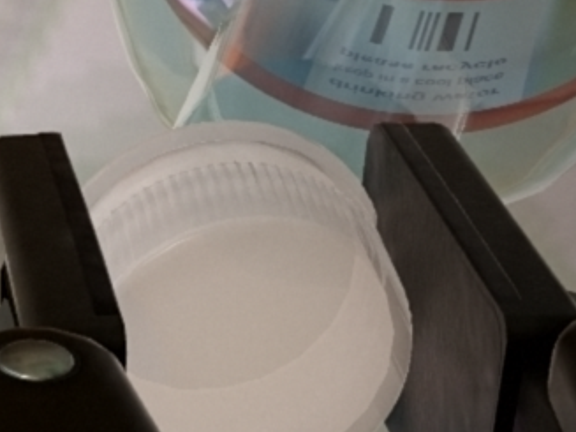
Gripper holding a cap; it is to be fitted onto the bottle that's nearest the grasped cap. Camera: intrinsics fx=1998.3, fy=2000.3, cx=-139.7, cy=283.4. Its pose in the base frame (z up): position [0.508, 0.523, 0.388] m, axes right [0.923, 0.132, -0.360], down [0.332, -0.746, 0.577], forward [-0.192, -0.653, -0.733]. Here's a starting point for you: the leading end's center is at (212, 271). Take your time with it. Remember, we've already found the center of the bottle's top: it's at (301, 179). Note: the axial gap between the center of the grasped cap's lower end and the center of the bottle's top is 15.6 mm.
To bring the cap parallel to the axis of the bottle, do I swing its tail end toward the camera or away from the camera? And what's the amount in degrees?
Away, 12.3°

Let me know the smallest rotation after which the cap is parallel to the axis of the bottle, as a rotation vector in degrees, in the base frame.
[11, -21, 0]

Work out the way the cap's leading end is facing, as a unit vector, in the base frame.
[-0.35, -0.19, -0.92]

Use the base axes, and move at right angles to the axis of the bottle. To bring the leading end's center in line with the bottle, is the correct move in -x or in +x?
+x

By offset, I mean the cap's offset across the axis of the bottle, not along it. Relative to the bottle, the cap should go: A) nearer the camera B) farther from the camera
A

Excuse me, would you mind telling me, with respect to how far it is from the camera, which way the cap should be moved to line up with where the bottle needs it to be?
Nearer the camera

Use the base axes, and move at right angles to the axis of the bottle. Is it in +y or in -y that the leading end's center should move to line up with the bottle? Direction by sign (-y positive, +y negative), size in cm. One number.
-0.09

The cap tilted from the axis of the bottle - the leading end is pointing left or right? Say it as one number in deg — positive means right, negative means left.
-20.3
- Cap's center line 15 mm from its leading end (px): (246, 367)
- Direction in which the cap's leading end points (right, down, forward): [-0.02, -0.51, 0.86]
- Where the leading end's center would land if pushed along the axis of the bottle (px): (252, 172)
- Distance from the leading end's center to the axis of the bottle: 0.44 cm
